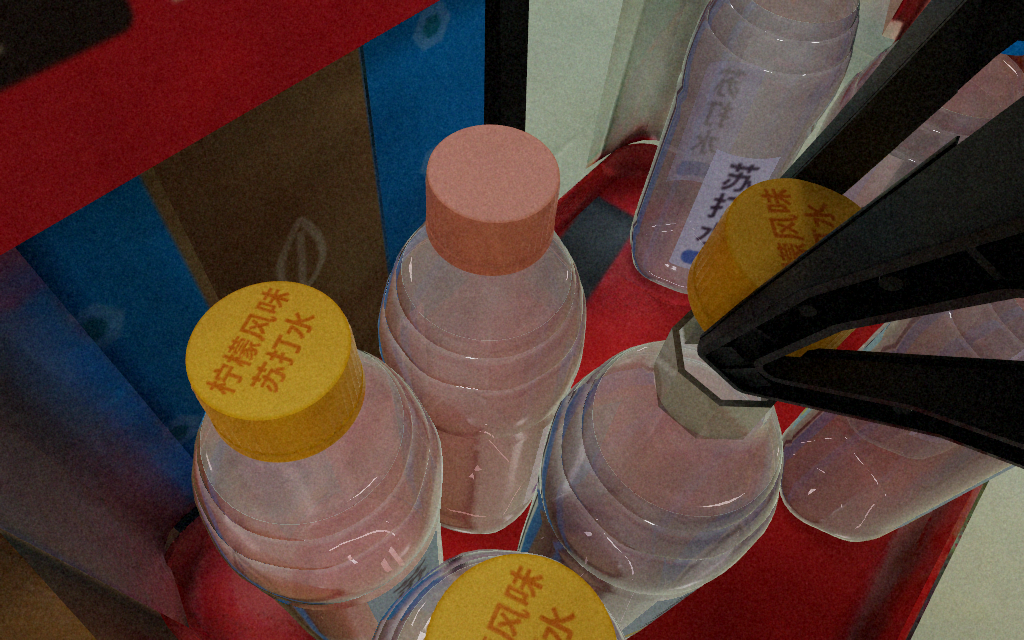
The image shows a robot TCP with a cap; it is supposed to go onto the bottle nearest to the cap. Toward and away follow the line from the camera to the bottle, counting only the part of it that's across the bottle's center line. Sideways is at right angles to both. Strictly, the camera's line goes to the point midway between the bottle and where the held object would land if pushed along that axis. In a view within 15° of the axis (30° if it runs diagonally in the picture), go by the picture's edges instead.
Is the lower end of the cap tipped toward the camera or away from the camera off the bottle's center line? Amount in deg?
away, 0.6°
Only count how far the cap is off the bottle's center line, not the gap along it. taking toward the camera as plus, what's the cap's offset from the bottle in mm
-9.1 mm
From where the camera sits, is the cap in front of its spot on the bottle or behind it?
behind
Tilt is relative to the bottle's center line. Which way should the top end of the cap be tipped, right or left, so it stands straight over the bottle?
It should be tipped left.
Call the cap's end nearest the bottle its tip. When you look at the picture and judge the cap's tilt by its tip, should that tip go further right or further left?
The tip should go further right.
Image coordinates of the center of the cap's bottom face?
(765, 299)
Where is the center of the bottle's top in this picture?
(734, 351)
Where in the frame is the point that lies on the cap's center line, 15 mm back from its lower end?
(800, 255)
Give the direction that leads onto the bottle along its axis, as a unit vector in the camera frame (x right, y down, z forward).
[-0.07, 0.53, 0.85]
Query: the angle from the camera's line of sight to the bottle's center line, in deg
36.1°
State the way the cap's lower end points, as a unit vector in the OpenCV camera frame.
[-0.11, 0.49, 0.86]
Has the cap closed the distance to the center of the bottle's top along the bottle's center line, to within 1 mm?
no
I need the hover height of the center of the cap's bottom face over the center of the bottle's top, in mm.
7.4 mm
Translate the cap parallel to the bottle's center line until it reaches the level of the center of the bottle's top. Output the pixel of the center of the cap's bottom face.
(752, 319)
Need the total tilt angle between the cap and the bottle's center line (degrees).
3.1°
